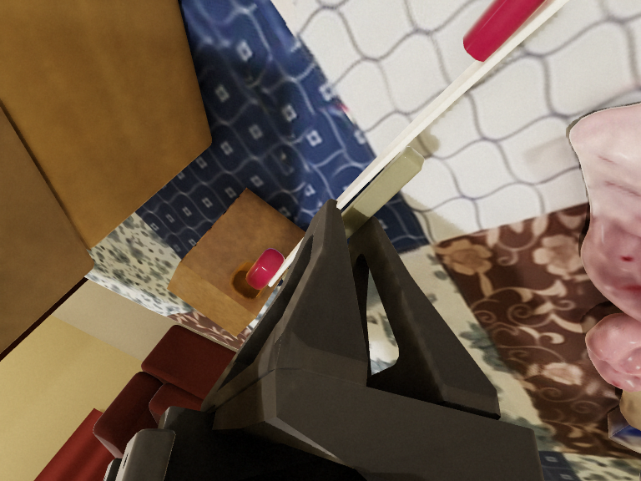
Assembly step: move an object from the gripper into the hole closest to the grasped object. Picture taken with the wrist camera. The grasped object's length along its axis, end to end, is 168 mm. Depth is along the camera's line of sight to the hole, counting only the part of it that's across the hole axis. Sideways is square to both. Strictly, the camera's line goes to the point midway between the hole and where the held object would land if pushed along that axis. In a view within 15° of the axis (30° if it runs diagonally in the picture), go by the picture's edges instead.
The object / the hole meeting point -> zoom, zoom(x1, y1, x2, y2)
zoom(210, 200, 330, 320)
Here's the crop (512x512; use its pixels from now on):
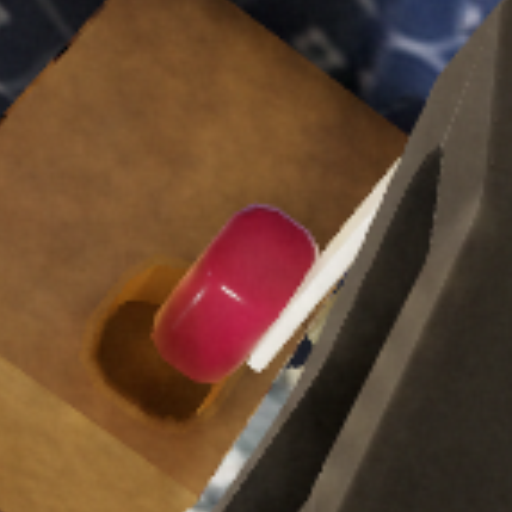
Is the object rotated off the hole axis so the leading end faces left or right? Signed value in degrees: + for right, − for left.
0
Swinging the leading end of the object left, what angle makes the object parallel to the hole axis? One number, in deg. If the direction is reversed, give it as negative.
0
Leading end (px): [202, 330]
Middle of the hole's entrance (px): [169, 341]
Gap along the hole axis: 7.2 mm
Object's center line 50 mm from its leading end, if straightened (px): [384, 125]
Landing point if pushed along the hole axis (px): [181, 354]
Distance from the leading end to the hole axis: 2.1 mm
